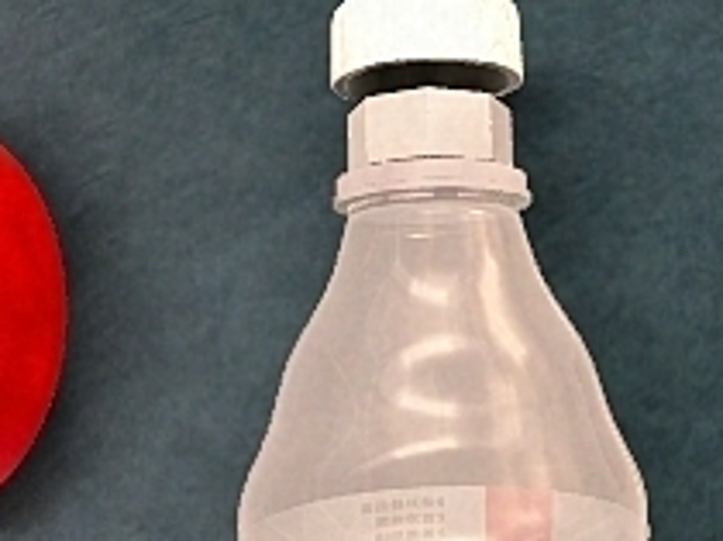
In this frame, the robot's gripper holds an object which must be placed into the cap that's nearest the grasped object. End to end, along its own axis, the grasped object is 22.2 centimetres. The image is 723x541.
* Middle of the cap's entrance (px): [427, 84]
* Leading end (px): [428, 111]
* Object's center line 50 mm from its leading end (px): [438, 412]
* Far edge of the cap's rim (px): [428, 104]
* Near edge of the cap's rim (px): [426, 60]
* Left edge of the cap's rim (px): [344, 89]
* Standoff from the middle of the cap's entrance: 0.005 m
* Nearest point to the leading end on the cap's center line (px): [428, 115]
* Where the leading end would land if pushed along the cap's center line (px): [427, 80]
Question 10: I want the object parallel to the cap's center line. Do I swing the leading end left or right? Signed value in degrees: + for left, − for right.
0.3
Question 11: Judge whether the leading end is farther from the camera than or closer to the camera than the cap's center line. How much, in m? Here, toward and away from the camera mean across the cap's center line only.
Unclear from this view: probably between 0.009 m closer and 0.001 m farther. A closer look or another angle would help.
